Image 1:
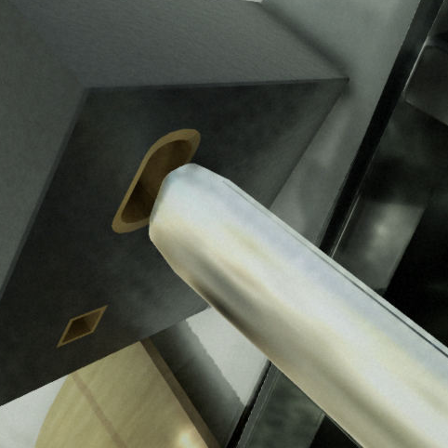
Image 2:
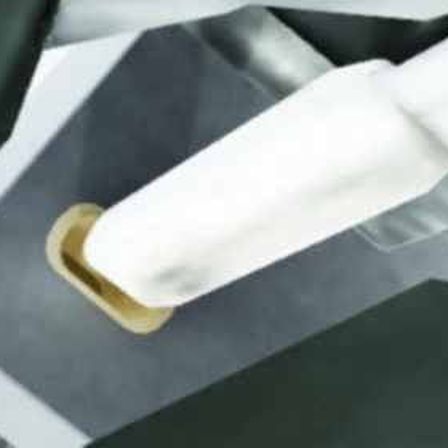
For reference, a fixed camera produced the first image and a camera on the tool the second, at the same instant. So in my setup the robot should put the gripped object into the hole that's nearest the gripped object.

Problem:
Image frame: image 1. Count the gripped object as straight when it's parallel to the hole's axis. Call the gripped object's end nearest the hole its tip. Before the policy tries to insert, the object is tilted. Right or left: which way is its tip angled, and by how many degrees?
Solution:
Left, 8.7 degrees

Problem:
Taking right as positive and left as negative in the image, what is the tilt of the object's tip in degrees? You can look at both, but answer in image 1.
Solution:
-8.7°

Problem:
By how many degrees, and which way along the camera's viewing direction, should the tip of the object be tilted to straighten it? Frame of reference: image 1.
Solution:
3.2° toward the camera

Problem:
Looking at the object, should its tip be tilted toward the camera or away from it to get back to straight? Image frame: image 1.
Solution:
toward

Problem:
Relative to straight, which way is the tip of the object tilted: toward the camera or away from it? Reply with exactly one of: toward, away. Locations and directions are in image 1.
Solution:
away
